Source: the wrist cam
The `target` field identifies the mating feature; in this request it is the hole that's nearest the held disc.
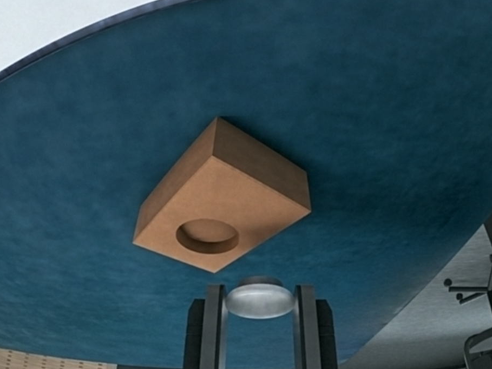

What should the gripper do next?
Move the held disc 23.4 mm left and 3.7 mm away from the camera. Then slide it straight in.

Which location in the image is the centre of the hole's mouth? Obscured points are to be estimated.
[207, 237]

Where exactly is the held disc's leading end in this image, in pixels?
[259, 286]

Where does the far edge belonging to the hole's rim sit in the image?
[209, 254]

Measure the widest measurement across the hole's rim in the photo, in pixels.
64 px

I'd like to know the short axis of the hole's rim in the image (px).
35 px

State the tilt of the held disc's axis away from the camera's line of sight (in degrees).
65 degrees

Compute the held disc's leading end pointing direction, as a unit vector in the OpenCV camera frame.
[-0.01, -0.86, 0.51]

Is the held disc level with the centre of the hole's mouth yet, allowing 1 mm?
no

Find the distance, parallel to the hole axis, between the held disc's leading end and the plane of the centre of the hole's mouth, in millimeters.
25.2 mm

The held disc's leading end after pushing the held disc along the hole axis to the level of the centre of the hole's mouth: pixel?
[259, 235]

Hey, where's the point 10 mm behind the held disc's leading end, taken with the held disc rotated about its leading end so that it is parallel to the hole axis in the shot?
[260, 308]

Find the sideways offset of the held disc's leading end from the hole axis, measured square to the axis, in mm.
23.7 mm
